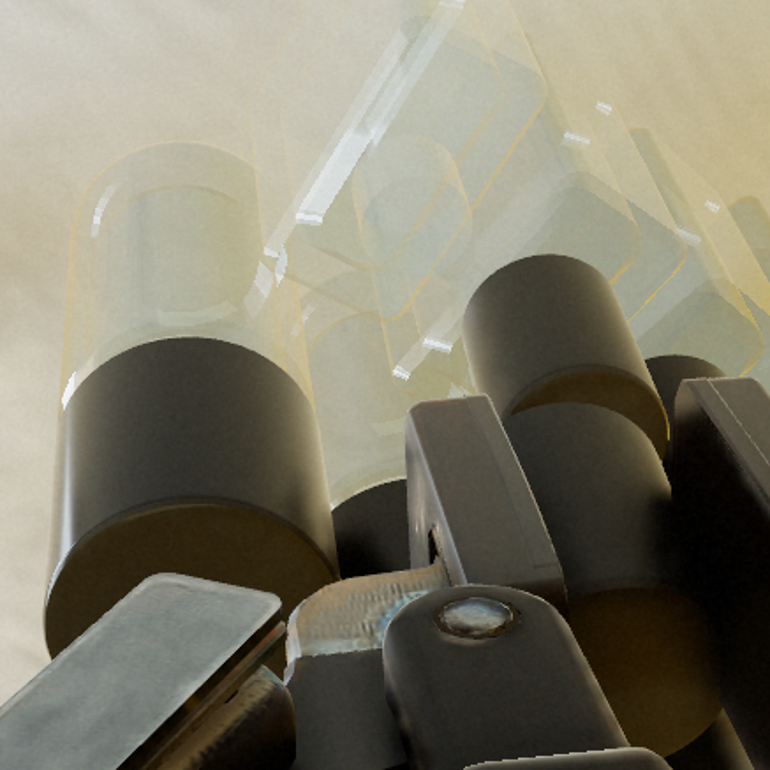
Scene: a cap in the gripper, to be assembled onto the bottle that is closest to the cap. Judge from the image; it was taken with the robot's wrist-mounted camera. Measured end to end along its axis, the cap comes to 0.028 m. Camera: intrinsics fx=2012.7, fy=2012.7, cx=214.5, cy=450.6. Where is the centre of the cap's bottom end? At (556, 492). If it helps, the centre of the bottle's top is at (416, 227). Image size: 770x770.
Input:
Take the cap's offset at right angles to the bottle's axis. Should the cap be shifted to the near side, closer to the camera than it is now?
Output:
Yes

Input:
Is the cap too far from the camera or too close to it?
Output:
Too far from the camera, by 5.0 mm.

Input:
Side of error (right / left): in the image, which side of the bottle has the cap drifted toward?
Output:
Right

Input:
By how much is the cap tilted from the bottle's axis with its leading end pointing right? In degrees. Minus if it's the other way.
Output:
0

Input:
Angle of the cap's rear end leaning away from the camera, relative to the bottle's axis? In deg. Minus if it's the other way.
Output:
0

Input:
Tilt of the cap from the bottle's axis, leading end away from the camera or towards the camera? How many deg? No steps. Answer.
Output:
0 degrees

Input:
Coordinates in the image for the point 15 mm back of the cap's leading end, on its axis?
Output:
(588, 590)

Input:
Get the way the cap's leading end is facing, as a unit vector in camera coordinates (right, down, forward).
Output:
[-0.04, -0.54, 0.84]

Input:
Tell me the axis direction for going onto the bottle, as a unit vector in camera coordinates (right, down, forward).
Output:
[-0.03, -0.53, 0.85]

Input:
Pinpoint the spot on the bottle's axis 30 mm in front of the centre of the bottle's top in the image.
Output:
(451, 362)

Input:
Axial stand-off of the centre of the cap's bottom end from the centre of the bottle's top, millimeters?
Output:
49.1 mm

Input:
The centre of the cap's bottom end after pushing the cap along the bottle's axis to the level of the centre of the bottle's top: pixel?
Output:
(480, 250)

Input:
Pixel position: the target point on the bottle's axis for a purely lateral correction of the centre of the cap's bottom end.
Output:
(479, 466)

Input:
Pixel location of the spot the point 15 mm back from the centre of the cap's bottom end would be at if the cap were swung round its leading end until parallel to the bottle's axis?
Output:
(587, 589)
